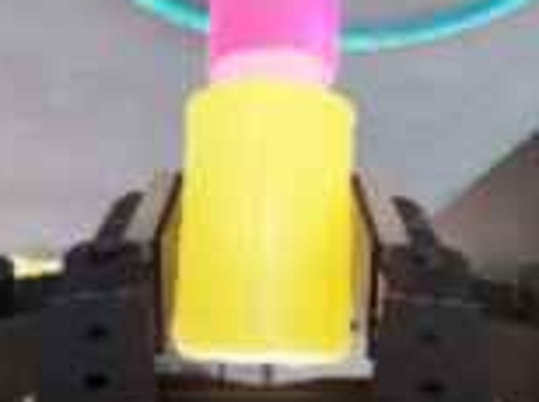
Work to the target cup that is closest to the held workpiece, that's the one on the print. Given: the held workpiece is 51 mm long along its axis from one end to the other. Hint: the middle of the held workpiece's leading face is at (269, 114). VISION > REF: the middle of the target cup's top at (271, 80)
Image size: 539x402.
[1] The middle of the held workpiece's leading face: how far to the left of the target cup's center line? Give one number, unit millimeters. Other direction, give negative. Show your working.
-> Leading end at (269, 114), target cup at (271, 80)
Gap along the axis ≈ 6.1 mm
Pushed straight on, it lands at (270, 89)
Its miss has a component of 0.7 px left
Scale that way ≈ 4.49 px/mm
Offset = 0.7 / 4.49 = 0.2 mm
Final answer: 0.2

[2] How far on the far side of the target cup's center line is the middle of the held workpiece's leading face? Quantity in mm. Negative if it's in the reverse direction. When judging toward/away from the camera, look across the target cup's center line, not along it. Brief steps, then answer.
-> Leading end at (269, 114), target cup at (271, 80)
Gap along the axis ≈ 6.1 mm
Pushed straight on, it lands at (270, 89)
Its miss has a component of 9.2 px to the far side
Scale that way ≈ 1.97 px/mm
Offset = 9.2 / 1.97 = 4.7 mm
Final answer: 4.7

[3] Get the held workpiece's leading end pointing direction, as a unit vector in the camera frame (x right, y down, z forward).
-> [0.04, -0.92, 0.39]

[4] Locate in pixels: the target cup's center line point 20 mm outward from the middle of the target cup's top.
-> (268, 166)
